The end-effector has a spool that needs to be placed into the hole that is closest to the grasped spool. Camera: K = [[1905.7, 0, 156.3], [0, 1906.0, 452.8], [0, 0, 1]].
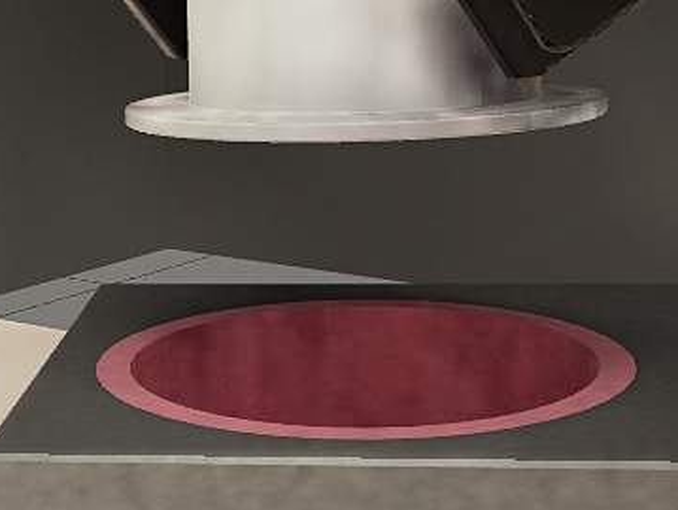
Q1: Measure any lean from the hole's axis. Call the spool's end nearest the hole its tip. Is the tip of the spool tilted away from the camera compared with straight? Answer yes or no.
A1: no
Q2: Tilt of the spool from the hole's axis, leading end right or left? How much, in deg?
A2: right, 1.0°
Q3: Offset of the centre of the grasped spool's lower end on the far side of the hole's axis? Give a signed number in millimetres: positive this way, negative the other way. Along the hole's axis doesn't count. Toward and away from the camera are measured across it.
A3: -0.2
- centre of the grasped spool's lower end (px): (363, 121)
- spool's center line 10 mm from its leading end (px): (362, 37)
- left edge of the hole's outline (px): (131, 361)
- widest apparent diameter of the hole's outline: 469 px
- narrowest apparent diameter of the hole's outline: 121 px
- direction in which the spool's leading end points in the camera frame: [0.04, 0.97, 0.24]
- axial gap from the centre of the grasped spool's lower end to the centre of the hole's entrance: 30.0 mm
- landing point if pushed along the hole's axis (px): (362, 360)
